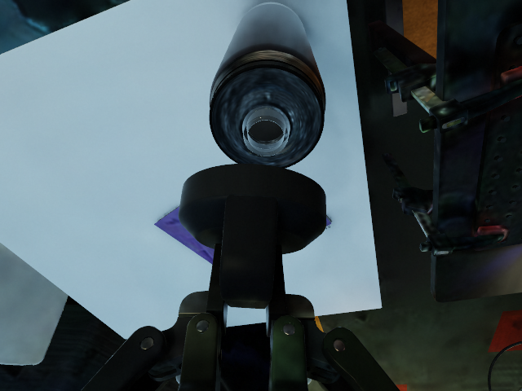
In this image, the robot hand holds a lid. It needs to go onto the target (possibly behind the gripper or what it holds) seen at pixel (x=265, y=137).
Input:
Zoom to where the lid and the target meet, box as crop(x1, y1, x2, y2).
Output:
crop(120, 30, 410, 320)
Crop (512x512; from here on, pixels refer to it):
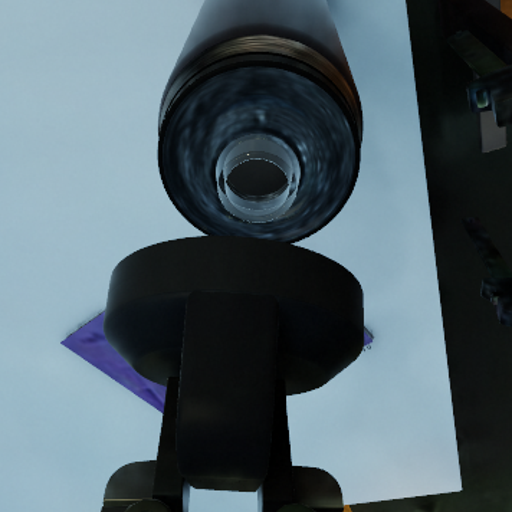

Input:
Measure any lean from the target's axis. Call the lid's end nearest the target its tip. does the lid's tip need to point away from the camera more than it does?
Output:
yes

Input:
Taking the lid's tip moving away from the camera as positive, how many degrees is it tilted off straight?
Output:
-26°

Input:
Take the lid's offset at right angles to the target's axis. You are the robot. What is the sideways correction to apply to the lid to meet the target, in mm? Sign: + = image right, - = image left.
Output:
+4.3 mm

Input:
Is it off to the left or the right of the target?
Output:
left

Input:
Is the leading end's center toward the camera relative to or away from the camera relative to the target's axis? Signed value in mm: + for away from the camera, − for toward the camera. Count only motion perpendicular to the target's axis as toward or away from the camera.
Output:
13.2

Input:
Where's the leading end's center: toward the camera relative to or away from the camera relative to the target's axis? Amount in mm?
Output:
Away, 13.2 mm
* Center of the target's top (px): (257, 189)
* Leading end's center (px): (236, 298)
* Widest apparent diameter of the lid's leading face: 253 px
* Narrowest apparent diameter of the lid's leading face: 103 px
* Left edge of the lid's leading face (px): (112, 290)
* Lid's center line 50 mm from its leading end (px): (224, 470)
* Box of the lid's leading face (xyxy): [110, 234, 362, 339]
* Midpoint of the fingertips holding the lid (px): (227, 401)
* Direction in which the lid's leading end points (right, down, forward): [0.05, -0.91, 0.41]
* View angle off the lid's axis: 66°
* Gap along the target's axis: 44.0 mm
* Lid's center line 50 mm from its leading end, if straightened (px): (225, 438)
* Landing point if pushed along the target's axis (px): (243, 220)
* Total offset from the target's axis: 13.9 mm
